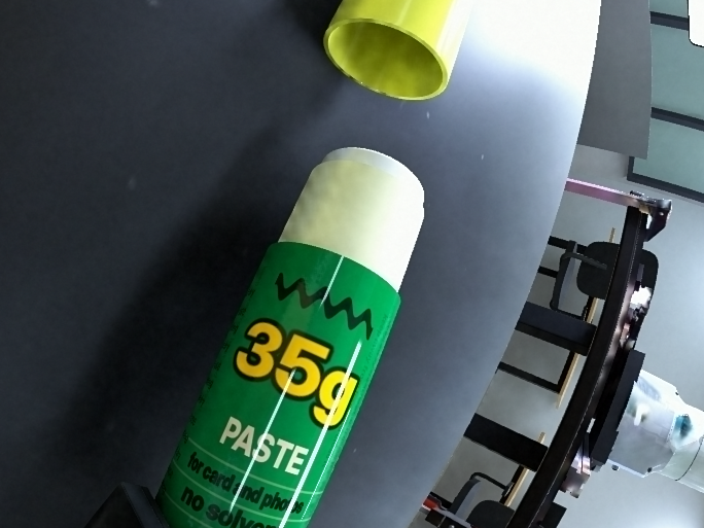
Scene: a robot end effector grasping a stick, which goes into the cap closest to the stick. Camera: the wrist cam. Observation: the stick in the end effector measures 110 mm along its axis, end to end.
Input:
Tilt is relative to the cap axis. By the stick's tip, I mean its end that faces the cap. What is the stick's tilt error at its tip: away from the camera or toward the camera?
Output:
The tip is off by 14° away from the camera.
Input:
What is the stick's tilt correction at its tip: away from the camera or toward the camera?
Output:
The tip needs 14° toward the camera.
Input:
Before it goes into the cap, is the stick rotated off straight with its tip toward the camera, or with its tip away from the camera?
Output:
It's rotated with its tip away from the camera.
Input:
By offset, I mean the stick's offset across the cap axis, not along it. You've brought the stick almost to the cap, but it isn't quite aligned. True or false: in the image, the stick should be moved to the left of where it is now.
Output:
True
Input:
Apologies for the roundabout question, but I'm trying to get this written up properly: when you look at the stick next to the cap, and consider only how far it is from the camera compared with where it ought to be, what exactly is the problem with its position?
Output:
It's too far from the camera
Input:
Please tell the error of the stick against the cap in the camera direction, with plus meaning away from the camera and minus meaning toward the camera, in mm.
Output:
+8.0 mm
